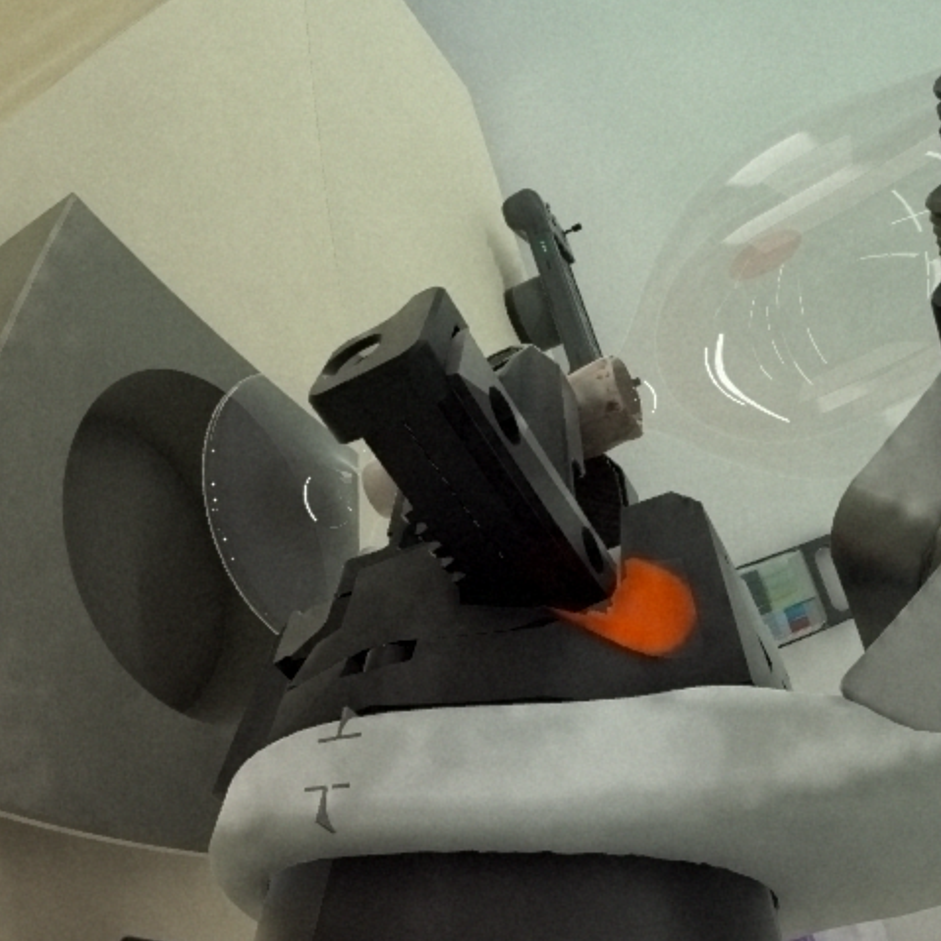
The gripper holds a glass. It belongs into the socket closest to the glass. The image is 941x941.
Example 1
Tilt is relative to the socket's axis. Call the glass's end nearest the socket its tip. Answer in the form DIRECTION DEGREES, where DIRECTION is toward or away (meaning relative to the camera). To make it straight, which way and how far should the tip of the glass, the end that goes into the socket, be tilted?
toward 2
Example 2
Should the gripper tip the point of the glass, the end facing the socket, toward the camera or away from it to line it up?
Toward the camera
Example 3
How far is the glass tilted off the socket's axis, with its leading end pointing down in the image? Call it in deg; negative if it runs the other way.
1
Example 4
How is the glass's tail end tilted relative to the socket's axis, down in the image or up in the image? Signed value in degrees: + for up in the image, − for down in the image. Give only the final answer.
1
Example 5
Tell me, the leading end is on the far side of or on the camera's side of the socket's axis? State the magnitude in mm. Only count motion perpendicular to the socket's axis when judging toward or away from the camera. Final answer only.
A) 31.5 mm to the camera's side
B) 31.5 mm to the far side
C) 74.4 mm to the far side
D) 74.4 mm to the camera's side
B
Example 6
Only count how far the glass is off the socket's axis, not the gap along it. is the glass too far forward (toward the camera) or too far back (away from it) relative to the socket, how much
too far back, 31.5 mm
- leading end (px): (311, 513)
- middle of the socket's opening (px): (214, 543)
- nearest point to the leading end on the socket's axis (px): (226, 539)
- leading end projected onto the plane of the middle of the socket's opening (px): (299, 517)
